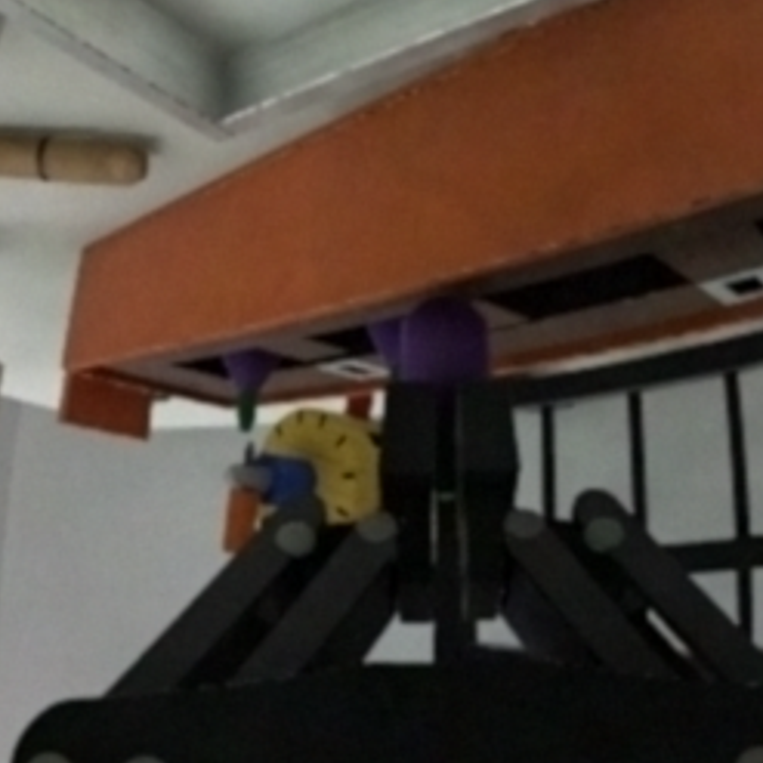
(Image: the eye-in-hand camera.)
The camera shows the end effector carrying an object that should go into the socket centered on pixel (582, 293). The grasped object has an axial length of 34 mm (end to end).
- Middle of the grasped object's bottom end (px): (444, 310)
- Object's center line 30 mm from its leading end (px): (446, 472)
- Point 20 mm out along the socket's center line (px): (588, 400)
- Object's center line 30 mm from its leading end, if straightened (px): (442, 479)
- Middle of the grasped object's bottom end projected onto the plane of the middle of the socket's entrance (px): (444, 291)
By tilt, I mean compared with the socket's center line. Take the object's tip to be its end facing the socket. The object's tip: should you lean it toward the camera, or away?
toward
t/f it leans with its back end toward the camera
true
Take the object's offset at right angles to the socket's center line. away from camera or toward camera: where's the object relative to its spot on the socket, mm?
toward camera, 4.1 mm
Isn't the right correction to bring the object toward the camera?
No
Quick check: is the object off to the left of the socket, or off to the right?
It's off to the left.
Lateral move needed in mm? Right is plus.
24.9 mm
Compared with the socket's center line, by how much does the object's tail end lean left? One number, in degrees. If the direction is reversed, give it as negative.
-2
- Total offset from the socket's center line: 25.3 mm
